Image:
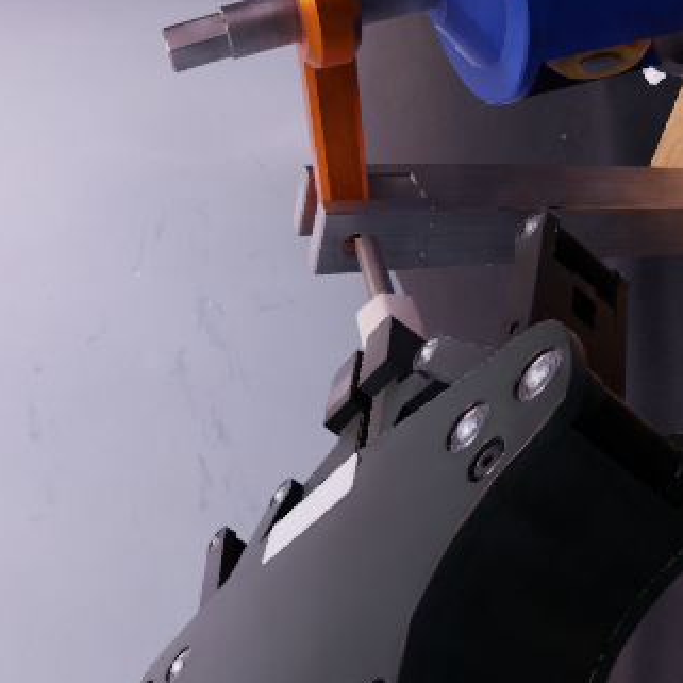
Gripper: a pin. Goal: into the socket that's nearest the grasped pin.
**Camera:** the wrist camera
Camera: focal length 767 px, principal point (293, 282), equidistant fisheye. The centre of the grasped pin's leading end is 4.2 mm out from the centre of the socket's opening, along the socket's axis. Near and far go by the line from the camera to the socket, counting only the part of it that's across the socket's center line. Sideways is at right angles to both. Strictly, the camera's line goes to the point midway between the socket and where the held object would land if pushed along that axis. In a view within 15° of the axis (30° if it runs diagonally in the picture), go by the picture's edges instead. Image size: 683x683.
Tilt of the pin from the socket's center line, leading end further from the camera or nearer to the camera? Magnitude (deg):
8° further
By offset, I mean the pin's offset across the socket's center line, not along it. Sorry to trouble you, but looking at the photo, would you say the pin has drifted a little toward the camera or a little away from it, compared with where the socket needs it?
toward
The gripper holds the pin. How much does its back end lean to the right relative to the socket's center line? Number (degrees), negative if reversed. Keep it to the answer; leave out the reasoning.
-6
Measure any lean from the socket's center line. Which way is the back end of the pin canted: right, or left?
It's canted left.
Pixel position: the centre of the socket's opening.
(356, 244)
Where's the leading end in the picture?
(366, 242)
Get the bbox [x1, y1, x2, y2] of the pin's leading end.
[354, 232, 378, 252]
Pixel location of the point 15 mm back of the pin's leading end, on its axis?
(377, 279)
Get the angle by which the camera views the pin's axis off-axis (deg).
36
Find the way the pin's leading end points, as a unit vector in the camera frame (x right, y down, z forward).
[-0.09, -0.60, 0.79]
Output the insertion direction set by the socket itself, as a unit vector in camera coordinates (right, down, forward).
[-0.23, -0.66, 0.72]
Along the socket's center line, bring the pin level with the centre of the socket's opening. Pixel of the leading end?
(361, 232)
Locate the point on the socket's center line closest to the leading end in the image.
(361, 254)
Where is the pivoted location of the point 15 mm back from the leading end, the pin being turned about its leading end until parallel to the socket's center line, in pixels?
(386, 282)
